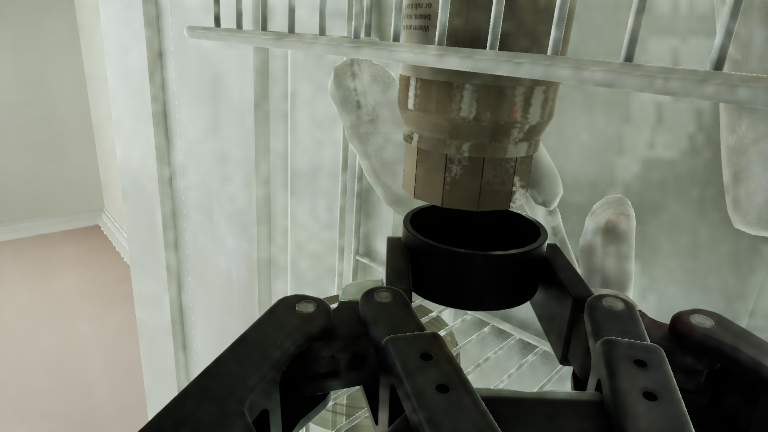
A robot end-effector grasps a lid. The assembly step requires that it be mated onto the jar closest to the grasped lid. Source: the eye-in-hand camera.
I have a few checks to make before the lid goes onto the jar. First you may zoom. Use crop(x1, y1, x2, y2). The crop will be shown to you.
crop(330, 130, 610, 410)
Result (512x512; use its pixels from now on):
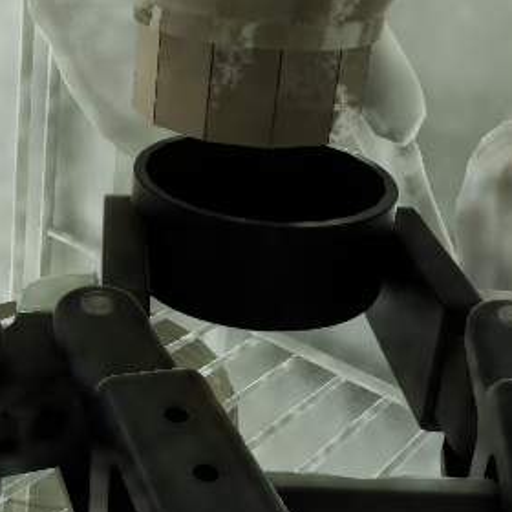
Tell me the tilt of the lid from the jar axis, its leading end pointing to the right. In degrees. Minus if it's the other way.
-1.2
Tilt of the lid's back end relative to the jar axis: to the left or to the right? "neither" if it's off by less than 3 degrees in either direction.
neither
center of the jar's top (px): x=244, y=111
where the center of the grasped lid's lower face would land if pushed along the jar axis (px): x=269, y=123
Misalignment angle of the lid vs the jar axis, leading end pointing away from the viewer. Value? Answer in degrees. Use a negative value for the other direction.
-0.7
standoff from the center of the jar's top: 8.8 mm
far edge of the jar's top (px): x=249, y=82
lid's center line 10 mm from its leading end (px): x=257, y=225
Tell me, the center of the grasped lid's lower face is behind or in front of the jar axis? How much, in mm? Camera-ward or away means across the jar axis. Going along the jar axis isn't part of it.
in front, 5.3 mm
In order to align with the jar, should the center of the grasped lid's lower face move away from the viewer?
yes
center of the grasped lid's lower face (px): x=263, y=172
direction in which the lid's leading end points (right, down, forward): [0.03, -0.93, -0.36]
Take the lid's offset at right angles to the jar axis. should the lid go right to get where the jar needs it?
no
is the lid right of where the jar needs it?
yes
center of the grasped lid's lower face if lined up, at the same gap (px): x=239, y=158
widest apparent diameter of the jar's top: 224 px
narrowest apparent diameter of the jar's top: 65 px
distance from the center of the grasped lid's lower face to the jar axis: 6.9 mm
